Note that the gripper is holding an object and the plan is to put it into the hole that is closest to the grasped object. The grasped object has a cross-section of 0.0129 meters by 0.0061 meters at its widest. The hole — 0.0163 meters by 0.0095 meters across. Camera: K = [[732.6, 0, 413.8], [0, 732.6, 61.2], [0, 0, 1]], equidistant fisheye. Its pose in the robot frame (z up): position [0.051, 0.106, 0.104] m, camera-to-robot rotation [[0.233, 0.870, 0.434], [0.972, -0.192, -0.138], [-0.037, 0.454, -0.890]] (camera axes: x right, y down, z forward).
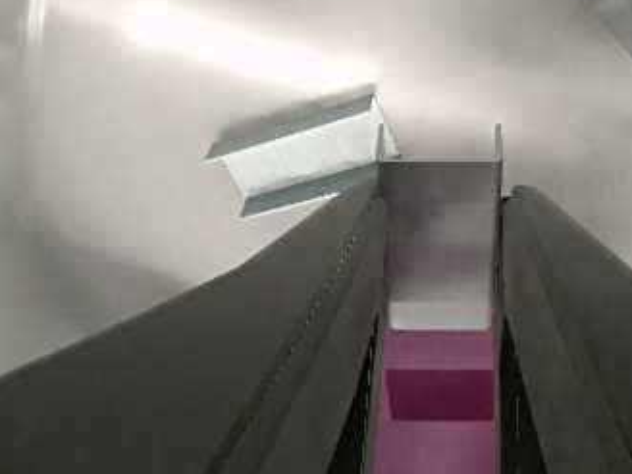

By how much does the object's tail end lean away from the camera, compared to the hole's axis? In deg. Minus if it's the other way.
-7
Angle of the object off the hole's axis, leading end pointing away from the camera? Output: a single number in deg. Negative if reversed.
7
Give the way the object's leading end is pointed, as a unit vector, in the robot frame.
[0.97, -0.21, -0.12]
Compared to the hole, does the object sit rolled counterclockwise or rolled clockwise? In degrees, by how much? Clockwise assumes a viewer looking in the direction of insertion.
0°
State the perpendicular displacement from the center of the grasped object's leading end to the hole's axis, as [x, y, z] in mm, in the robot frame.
[0.0, 0.0, 2.2]
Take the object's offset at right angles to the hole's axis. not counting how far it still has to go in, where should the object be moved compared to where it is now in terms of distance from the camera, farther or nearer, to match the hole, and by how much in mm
nearer, 2.2 mm
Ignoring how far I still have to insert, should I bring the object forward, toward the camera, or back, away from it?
I should bring it forward.
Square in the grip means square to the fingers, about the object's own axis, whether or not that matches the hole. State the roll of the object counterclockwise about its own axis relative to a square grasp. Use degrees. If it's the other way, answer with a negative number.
1
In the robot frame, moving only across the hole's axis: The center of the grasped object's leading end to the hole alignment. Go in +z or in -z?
+z
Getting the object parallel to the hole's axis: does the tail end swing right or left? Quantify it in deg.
0°
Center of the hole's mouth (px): (441, 394)
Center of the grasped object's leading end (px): (440, 311)
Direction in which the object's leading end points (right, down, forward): [0.03, 0.83, 0.55]
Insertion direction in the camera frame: [0.03, 0.89, 0.45]
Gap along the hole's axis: 15.4 mm
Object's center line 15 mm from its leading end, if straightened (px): (439, 223)
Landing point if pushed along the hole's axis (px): (441, 382)
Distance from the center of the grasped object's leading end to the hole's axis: 2.2 mm
